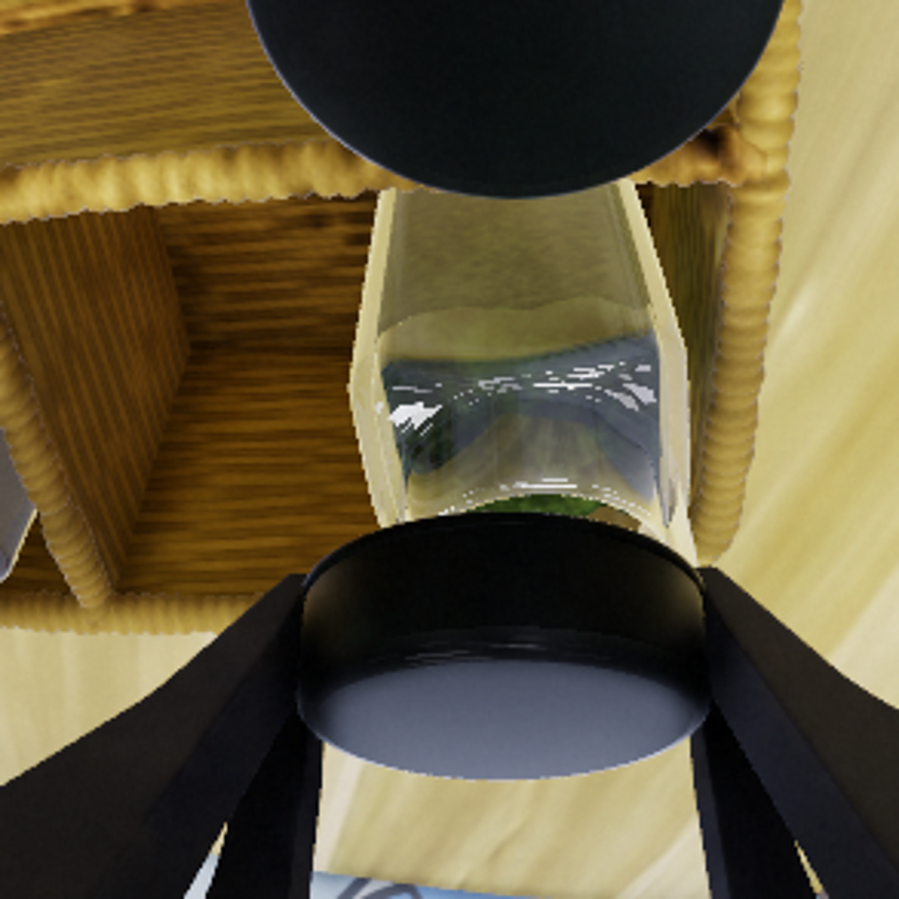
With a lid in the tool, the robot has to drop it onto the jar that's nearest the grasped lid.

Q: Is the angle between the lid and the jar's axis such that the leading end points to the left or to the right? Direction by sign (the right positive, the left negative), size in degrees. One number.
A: 1
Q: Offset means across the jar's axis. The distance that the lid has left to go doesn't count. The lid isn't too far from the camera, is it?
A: No, it isn't.
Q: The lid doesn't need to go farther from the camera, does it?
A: Yes, it does.
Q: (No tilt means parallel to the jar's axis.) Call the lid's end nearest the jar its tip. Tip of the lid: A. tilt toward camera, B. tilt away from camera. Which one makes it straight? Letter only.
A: B
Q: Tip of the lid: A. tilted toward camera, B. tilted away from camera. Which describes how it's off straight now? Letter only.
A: A
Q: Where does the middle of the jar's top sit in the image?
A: [537, 599]
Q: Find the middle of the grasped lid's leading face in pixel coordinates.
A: [503, 611]
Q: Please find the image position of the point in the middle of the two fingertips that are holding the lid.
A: [503, 612]
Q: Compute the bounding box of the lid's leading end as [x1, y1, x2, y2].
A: [300, 509, 705, 683]
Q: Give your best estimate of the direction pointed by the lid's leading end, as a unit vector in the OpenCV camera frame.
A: [-0.02, -0.79, 0.61]
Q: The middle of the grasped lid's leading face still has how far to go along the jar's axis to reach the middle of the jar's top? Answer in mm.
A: 5.9 mm
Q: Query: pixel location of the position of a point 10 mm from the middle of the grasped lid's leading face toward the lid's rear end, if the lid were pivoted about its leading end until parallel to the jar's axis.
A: [505, 686]
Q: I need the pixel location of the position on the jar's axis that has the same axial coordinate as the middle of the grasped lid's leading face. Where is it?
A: [540, 639]
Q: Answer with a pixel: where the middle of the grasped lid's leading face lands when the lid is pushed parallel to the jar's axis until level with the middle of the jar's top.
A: [502, 571]
